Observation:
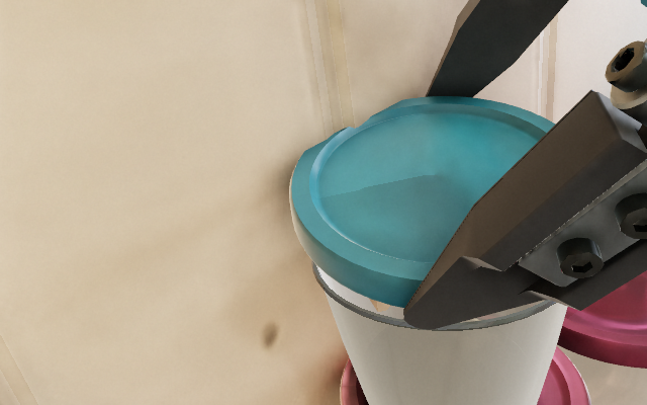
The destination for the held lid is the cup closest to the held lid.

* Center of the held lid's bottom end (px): [434, 192]
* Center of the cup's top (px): [438, 241]
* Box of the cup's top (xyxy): [311, 189, 586, 327]
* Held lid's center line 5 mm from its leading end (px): [434, 178]
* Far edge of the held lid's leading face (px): [432, 117]
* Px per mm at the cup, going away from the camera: 1.7
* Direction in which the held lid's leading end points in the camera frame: [0.14, 0.75, 0.64]
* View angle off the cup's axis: 60 deg
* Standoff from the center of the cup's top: 16.0 mm
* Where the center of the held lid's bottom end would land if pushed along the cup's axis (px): [437, 242]
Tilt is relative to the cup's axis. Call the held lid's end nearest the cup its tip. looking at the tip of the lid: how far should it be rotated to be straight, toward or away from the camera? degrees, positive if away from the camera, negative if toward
-16°
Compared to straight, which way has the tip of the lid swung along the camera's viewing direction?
Away from the camera
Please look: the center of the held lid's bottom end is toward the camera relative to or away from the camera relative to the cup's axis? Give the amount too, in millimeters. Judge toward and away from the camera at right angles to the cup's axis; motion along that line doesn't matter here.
Toward, 0.5 mm
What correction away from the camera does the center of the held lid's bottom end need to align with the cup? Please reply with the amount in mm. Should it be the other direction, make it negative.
0.5
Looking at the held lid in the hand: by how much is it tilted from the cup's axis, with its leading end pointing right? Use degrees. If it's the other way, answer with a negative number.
-3
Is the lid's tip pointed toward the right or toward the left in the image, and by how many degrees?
Toward the left, 3°
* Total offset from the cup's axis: 0.6 mm
